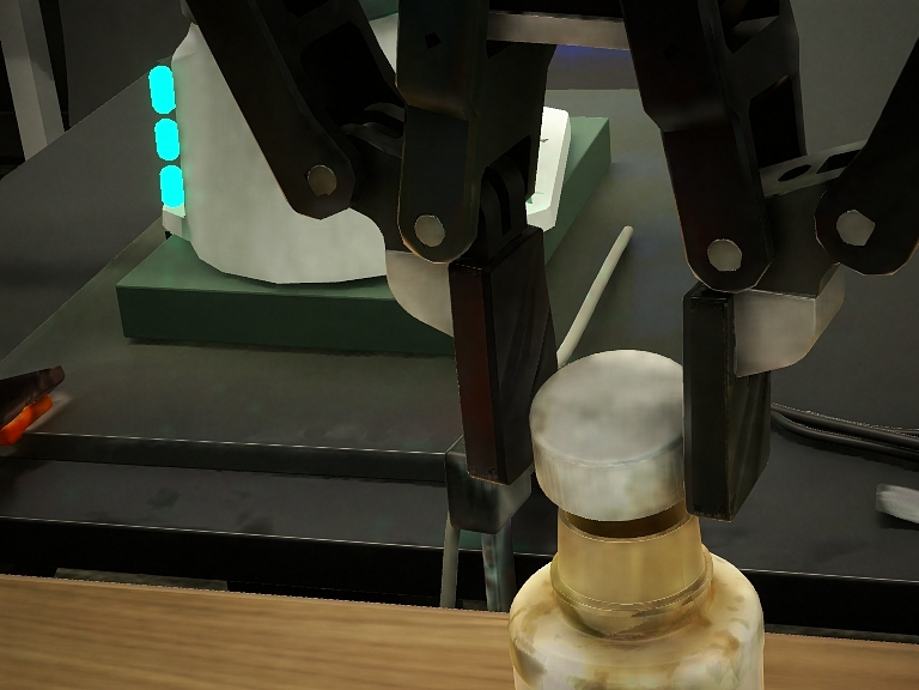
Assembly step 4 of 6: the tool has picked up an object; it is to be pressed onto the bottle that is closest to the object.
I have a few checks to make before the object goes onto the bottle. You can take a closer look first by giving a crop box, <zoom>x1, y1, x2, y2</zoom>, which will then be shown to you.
<zoom>490, 300, 790, 600</zoom>
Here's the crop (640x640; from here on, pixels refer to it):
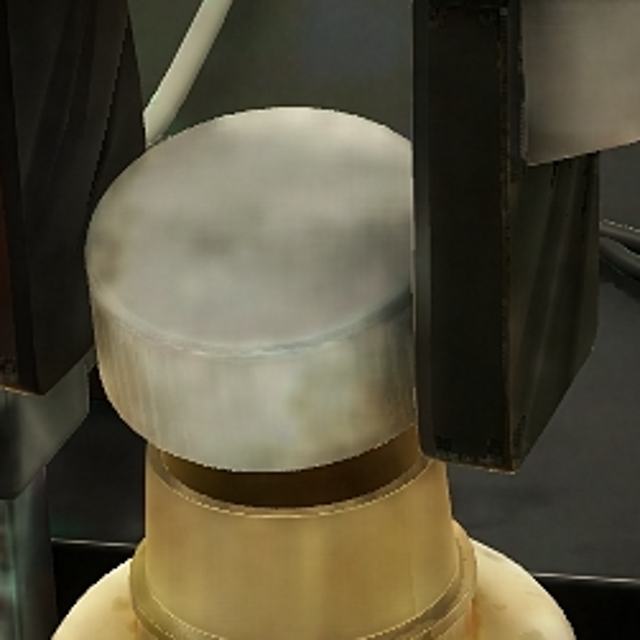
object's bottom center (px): [285, 341]
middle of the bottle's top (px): [292, 437]
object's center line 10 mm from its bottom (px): [267, 241]
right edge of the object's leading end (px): [473, 318]
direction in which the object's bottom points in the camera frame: [0.18, 0.76, 0.62]
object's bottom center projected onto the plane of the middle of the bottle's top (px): [292, 449]
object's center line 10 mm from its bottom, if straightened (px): [276, 220]
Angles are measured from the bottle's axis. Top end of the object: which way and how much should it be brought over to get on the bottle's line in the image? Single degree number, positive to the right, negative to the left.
4°
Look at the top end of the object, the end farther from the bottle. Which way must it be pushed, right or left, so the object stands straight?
Right
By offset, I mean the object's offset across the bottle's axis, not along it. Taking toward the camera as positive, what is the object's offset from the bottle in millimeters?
1.8 mm
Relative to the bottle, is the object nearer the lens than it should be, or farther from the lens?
Nearer
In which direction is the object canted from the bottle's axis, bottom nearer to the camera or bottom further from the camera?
further
